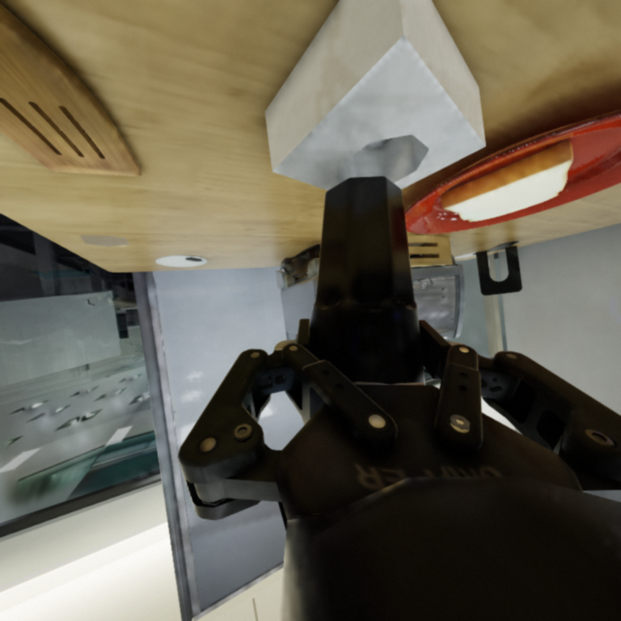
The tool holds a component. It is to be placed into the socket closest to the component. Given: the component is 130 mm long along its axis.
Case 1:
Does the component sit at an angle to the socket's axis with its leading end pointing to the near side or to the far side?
Far side
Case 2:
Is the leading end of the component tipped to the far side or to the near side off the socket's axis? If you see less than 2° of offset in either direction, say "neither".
Far side
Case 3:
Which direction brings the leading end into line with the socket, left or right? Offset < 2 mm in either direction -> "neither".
Right
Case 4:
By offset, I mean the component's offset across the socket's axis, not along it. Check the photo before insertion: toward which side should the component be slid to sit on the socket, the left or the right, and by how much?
The right, 15.1 mm
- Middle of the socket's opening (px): [380, 168]
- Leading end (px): [361, 198]
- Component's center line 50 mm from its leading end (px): [361, 268]
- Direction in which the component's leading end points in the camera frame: [0.01, -1.00, 0.06]
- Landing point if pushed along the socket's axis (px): [357, 173]
